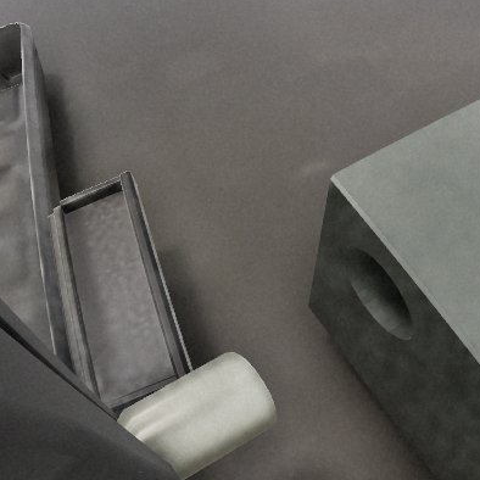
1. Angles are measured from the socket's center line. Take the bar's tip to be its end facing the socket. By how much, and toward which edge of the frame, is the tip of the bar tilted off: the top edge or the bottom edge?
2° toward the bottom edge
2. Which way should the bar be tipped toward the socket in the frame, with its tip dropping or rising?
rising
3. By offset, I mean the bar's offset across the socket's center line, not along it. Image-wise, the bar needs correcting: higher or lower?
Higher
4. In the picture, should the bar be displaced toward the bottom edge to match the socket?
No
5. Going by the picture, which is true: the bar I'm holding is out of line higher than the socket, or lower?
lower
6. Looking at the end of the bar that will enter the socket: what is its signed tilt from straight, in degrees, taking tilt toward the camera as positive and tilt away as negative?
-8°
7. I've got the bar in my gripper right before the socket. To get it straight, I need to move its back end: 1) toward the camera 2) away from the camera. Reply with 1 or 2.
2
